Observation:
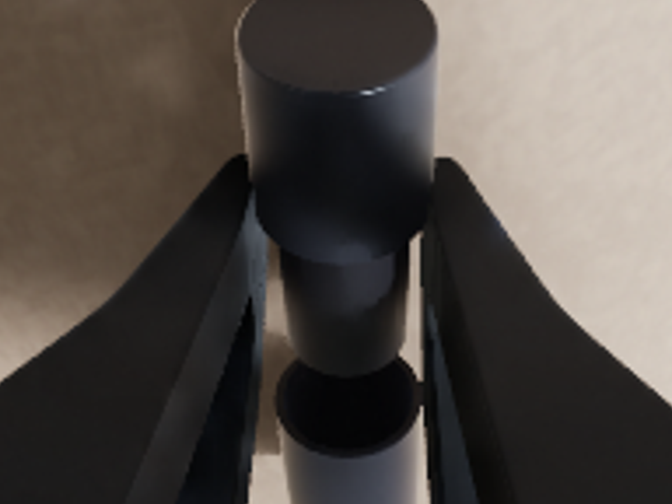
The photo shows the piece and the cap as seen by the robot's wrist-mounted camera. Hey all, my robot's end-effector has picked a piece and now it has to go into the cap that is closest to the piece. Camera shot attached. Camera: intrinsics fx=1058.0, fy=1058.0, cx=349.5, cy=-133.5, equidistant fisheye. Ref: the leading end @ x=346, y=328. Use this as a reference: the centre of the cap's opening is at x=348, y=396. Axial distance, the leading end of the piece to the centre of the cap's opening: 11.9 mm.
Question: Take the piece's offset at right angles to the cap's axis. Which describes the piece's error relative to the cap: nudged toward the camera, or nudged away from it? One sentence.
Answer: It's nudged away from the camera.

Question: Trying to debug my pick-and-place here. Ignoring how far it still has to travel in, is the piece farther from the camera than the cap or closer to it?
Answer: Farther
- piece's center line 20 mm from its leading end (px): x=343, y=211
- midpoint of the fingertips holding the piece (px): x=344, y=200
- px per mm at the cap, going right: 8.4
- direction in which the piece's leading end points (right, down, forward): [0.02, 0.87, 0.48]
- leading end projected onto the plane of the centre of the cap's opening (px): x=349, y=386
